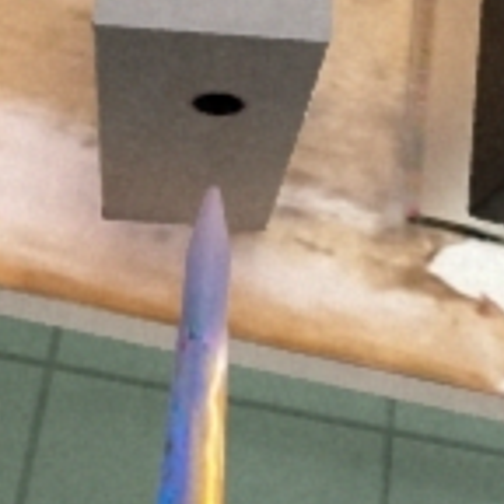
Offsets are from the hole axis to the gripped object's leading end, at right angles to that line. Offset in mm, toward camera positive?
5 mm

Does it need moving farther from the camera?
Yes.
